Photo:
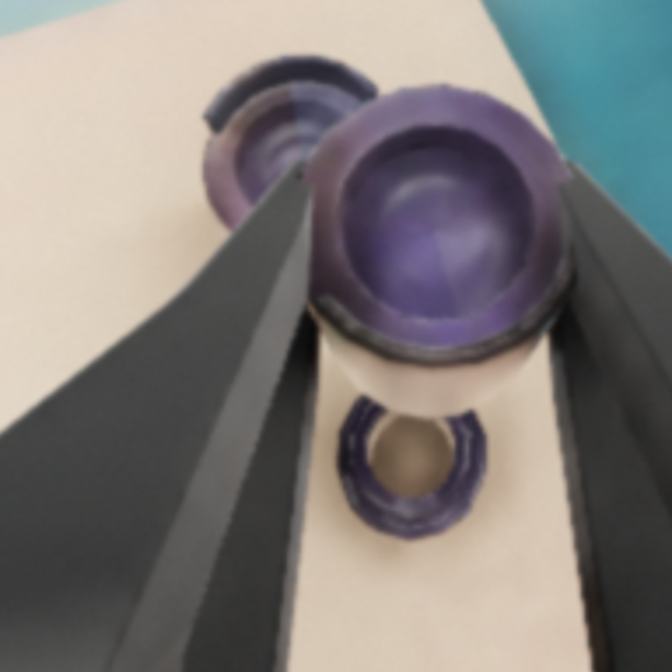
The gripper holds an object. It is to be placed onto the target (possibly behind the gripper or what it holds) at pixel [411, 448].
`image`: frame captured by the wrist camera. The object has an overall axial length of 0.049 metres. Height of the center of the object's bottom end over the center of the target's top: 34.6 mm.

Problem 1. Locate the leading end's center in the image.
(431, 301)
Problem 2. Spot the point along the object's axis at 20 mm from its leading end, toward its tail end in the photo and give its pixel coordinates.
(433, 269)
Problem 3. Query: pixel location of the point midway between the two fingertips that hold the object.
(433, 201)
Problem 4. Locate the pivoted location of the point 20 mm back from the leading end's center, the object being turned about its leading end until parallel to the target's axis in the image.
(432, 252)
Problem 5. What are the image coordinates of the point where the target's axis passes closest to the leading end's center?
(408, 402)
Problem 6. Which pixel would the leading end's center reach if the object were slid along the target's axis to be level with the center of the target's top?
(429, 362)
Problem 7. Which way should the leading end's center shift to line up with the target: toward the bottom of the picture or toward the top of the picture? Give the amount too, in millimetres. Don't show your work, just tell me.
13.4 mm down
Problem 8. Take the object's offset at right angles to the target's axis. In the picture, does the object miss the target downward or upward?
It misses upward in the picture.
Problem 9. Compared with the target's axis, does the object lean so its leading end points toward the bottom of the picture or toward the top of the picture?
Up
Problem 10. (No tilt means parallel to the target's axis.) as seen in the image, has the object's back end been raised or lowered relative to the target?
it's been lowered.
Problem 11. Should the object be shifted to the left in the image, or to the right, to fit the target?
It should be shifted to the left.
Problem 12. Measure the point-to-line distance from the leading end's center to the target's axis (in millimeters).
13.8
